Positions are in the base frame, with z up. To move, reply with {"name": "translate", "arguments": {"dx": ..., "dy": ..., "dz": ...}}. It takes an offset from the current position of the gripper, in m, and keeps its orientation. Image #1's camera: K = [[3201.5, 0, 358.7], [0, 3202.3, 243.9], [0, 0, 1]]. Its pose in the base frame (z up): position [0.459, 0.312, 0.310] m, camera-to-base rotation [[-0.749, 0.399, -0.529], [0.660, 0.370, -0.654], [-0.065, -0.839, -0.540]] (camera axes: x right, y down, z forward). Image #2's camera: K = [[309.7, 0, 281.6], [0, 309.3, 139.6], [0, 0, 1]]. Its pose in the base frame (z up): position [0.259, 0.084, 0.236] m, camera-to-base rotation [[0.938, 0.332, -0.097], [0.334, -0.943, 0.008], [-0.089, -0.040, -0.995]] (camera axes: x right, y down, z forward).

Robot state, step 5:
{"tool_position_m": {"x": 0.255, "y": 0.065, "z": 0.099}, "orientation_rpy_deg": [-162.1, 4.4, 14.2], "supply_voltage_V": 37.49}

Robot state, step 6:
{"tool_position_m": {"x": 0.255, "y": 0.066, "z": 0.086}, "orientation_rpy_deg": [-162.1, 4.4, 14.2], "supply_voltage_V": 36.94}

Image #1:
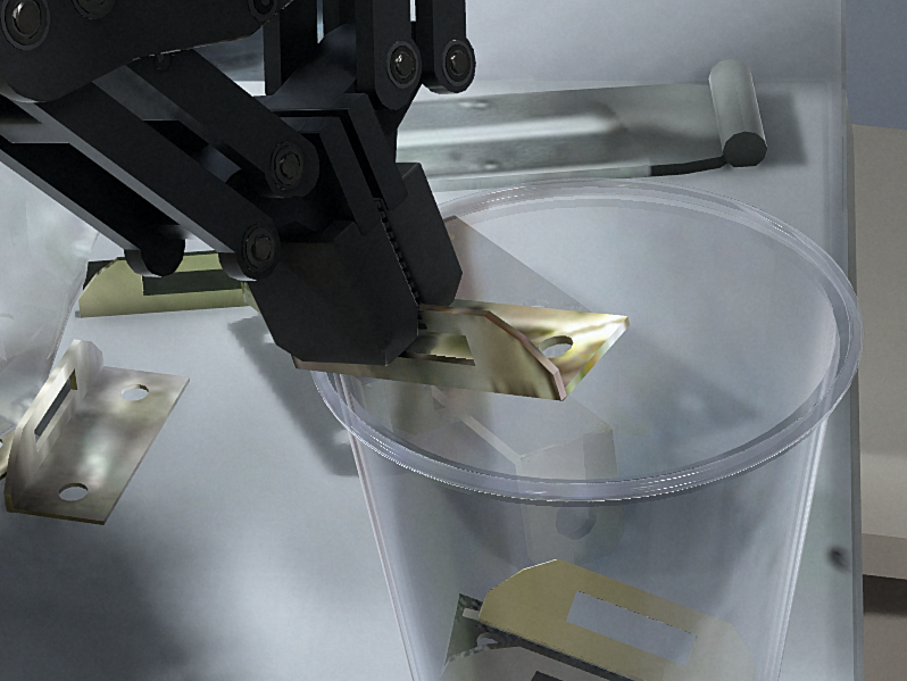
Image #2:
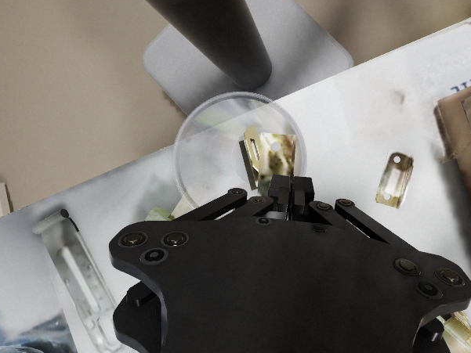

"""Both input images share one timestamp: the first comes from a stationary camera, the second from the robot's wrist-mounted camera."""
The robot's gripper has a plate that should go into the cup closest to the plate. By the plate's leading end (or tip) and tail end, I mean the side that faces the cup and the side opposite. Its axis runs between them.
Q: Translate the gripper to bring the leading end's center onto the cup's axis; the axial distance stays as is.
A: {"name": "translate", "arguments": {"dx": -0.021, "dy": 0.000, "dz": 0.000}}

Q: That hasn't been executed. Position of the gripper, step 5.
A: {"x": 0.255, "y": 0.065, "z": 0.099}

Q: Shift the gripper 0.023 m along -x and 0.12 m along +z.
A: {"name": "translate", "arguments": {"dx": -0.023, "dy": 0.000, "dz": 0.120}}
